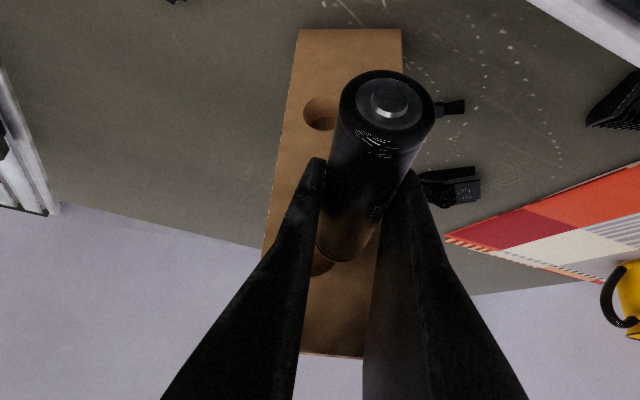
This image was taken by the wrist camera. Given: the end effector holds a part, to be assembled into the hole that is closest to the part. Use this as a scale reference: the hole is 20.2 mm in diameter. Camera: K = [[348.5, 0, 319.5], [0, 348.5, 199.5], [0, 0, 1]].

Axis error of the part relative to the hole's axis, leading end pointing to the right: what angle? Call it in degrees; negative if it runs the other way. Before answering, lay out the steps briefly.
Leading end at (339, 238)
50 mm back along its center line: (370, 156)
If it were straight, that would be at (333, 162)
The difference has a component of 38.0 px to the right
At about 4.45 px/mm, that's 38.0 / 4.45 = 8.5 mm
Its back end leans asin(8.5 / 50) = 10° that way, so its leading end points to the left
Final answer: -10

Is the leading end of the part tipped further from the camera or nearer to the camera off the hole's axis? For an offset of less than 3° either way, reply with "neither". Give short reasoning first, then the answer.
Leading end at (339, 238)
50 mm back along its center line: (370, 156)
If it were straight, that would be at (333, 162)
The difference has a component of 0.6 px further from the camera
At about 3.8 px/mm, that's 0.6 / 3.8 = 0.2 mm
Its back end leans asin(0.2 / 50) = 0° that way
Final answer: neither

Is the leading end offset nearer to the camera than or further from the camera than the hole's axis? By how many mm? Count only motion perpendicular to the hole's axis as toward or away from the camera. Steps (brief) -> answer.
Leading end at (339, 238), hole at (311, 249)
Gap along the axis ≈ 4.9 mm
Pushed straight in, it lands at (339, 243)
Its miss has a component of 0.6 px further from the camera
Scale that way ≈ 2.62 px/mm
Offset = 0.6 / 2.62 = 0.2 mm
Final answer: further, 0.2 mm
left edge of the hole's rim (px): (284, 254)
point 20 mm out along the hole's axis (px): (304, 229)
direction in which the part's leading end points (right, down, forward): [-0.09, 0.47, 0.88]
